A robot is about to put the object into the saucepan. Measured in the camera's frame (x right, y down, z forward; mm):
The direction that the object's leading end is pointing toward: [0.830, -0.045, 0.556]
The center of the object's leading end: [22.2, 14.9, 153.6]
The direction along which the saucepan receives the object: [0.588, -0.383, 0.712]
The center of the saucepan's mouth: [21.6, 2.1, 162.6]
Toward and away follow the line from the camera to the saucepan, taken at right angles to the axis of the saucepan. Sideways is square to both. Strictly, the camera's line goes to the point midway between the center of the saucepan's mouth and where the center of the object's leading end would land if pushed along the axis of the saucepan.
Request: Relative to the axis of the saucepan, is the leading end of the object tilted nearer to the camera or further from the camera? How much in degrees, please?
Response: 2.8° nearer

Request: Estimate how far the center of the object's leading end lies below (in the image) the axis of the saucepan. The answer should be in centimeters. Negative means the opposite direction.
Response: 1.1

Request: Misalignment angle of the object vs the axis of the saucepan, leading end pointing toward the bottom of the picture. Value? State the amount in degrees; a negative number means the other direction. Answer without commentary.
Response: 25.6
